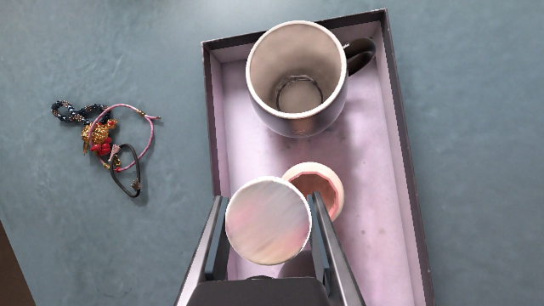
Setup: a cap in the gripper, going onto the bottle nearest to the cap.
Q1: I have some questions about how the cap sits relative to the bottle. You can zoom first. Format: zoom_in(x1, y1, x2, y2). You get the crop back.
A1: zoom_in(170, 60, 380, 270)
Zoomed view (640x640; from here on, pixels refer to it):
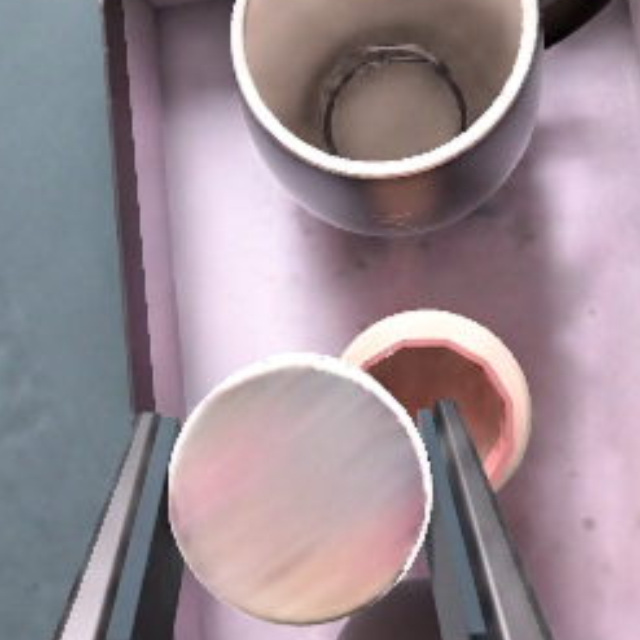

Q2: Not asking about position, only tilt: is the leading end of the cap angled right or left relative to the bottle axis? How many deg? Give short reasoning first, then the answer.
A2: Leading end at (301, 467)
10 mm back along its center line: (300, 479)
If it were straight, that would be at (290, 478)
The difference has a component of 9.3 px right
At about 5.96 px/mm, that's 9.3 / 5.96 = 1.6 mm
Its tail end leans asin(1.6 / 10) = 9° that way, so its leading end points left
=> Left, 9°

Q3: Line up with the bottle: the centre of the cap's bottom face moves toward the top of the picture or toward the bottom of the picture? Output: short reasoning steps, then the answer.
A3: Leading end at (301, 467), bottle at (426, 424)
Gap along the axis ≈ 20.4 mm
Pushed straight on, it lands at (318, 450)
Its miss has a component of 28.2 px toward the bottom of the picture
Scale that way ≈ 4.96 px/mm
Offset = 28.2 / 4.96 = 5.7 mm
=> Up

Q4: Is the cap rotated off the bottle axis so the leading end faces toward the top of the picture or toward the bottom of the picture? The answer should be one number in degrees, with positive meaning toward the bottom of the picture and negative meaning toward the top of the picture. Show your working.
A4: Leading end at (301, 467)
10 mm back along its center line: (300, 479)
If it were straight, that would be at (290, 478)
The difference has a component of 1.3 px toward the bottom of the picture
At about 6.16 px/mm, that's 1.3 / 6.16 = 0.2 mm
Its tail end leans asin(0.2 / 10) = 1° that way, so its leading end points toward the top of the picture
=> -1

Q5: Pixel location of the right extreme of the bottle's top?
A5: (516, 426)

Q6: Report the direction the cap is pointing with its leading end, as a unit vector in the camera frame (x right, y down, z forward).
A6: [0.00, 0.05, 1.00]

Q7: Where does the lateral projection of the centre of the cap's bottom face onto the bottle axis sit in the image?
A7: (426, 438)

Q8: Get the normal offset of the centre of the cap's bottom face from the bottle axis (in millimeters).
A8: 22.9 mm

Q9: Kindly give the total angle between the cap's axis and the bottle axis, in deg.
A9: 9°
